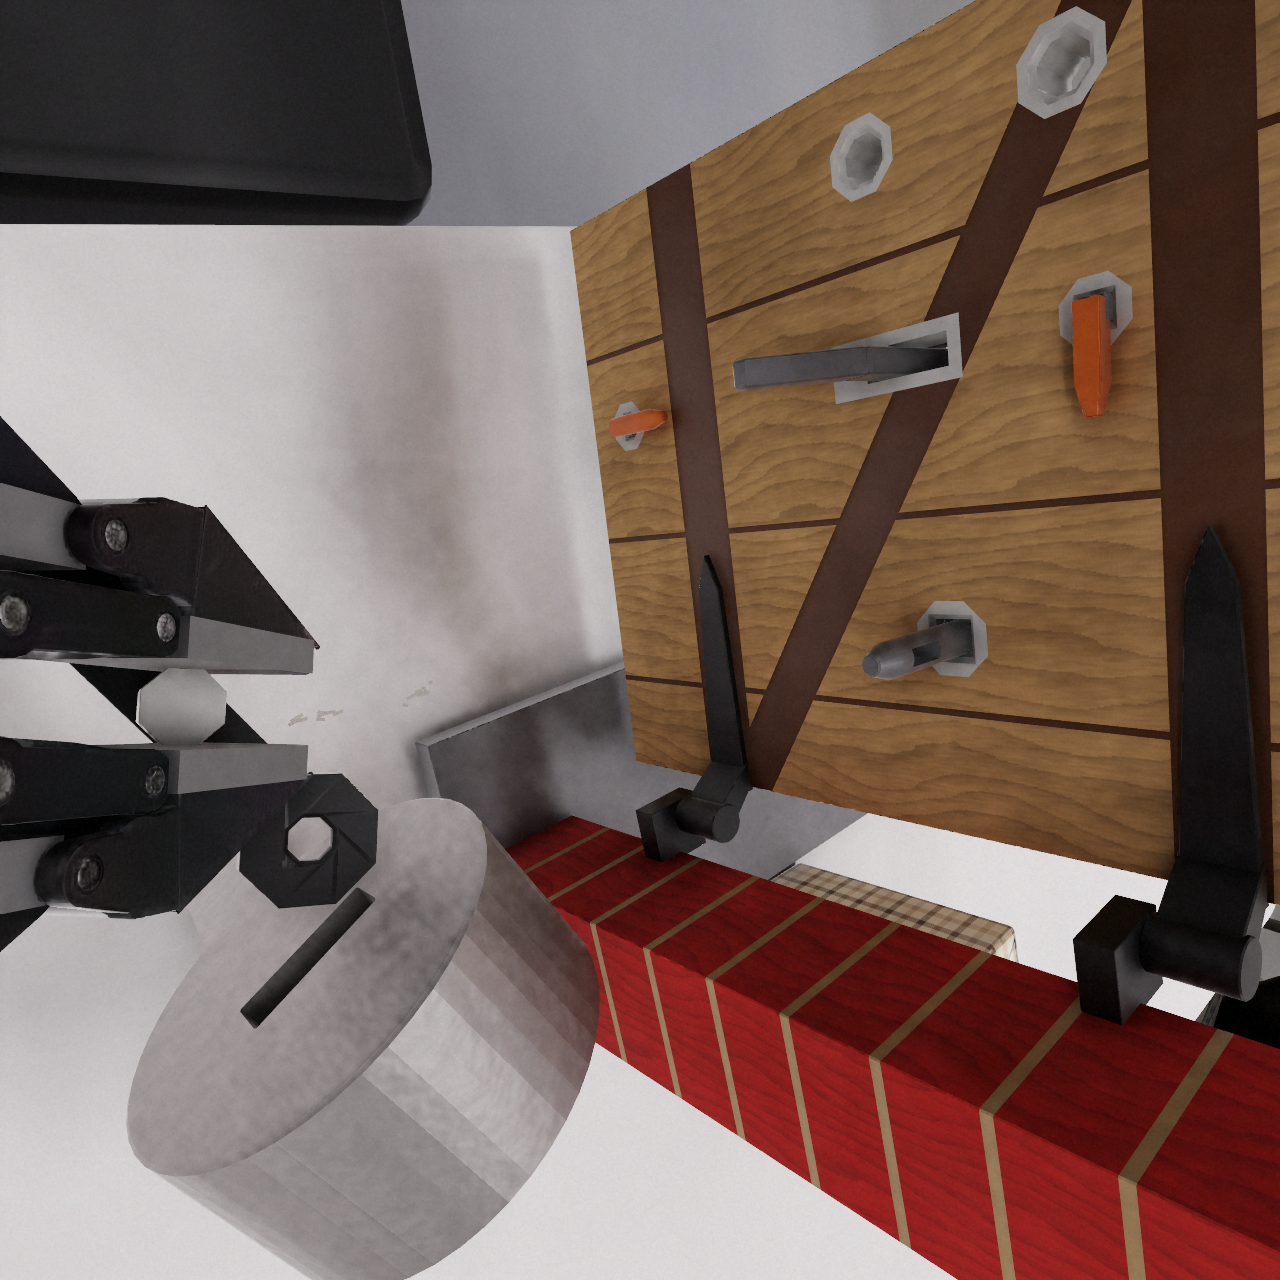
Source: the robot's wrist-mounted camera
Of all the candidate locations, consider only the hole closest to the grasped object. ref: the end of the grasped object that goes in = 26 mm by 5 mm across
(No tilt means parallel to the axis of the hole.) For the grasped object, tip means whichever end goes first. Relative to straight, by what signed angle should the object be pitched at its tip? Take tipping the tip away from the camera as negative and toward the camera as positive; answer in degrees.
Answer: -11°
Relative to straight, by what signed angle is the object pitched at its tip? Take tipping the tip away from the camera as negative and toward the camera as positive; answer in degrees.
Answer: +11°
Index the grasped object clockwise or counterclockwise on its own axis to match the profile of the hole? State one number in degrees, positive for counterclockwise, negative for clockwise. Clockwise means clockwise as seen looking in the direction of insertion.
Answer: 3
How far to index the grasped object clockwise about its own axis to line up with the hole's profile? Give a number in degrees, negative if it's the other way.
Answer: -3
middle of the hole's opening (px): (309, 953)
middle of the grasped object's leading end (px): (353, 881)
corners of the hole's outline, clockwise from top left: (357, 886), (376, 898), (255, 1029), (239, 1010)
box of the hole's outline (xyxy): [239, 886, 376, 1029]
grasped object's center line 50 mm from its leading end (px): (171, 704)
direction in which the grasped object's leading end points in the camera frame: [0.60, 0.75, 0.28]
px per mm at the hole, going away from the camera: 2.3
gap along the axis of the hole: 4.8 mm
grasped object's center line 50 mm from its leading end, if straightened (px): (179, 705)
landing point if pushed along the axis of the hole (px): (368, 896)
